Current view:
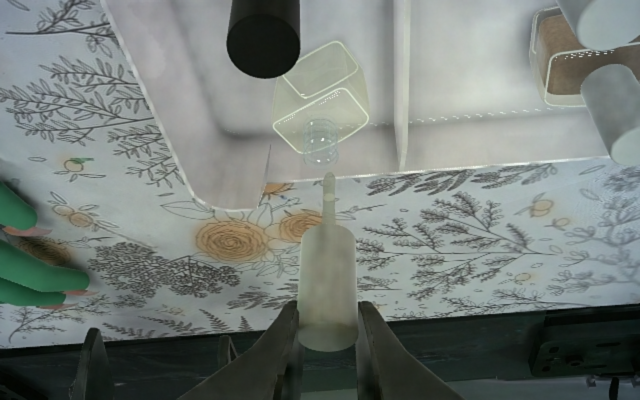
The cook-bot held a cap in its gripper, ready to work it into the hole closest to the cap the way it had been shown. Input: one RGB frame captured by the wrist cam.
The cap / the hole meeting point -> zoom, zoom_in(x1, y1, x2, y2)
zoom_in(270, 130, 400, 260)
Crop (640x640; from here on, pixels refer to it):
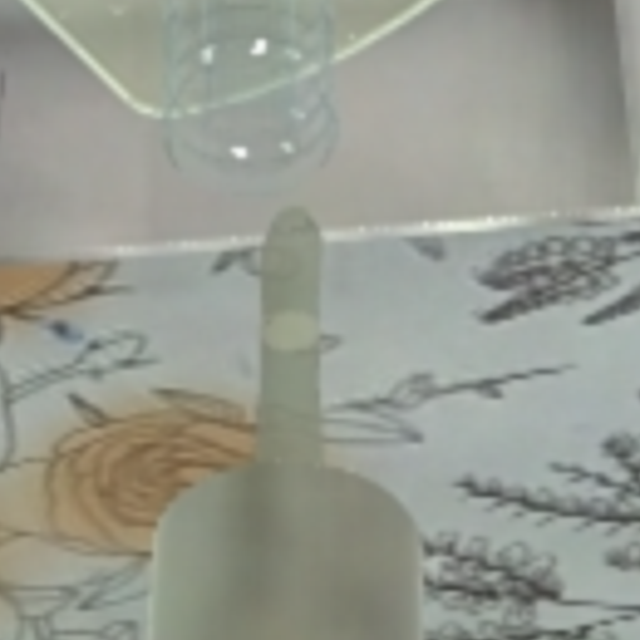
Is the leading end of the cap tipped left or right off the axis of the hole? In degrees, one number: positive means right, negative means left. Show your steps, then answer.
Leading end at (291, 218)
30 mm back along its center line: (286, 587)
If it were straight, that would be at (299, 607)
The difference has a component of 12.3 px left
At about 17.54 px/mm, that's 12.3 / 17.54 = 0.7 mm
Its rear end leans asin(0.7 / 30) = 1° that way, so its leading end points right
Final answer: 1
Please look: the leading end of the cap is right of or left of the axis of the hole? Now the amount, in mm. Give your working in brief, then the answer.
Leading end at (291, 218), hole at (249, 144)
Gap along the axis ≈ 4.0 mm
Pushed straight in, it lands at (290, 173)
Its miss has a component of 41.1 px right
Scale that way ≈ 15.36 px/mm
Offset = 41.1 / 15.36 = 2.7 mm
Final answer: right, 2.7 mm
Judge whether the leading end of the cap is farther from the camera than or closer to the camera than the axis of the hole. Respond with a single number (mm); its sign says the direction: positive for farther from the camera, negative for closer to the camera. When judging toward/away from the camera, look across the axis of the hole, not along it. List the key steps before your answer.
Leading end at (291, 218), hole at (249, 144)
Gap along the axis ≈ 4.0 mm
Pushed straight in, it lands at (290, 173)
Its miss has a component of 28.9 px farther from the camera
Scale that way ≈ 10.57 px/mm
Offset = 28.9 / 10.57 = 2.7 mm
Final answer: 2.7
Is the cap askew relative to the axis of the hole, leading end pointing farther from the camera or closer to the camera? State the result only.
farther
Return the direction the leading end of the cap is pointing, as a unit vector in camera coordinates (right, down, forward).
[0.02, -0.73, 0.68]
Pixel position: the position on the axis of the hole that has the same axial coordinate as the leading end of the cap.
(249, 189)
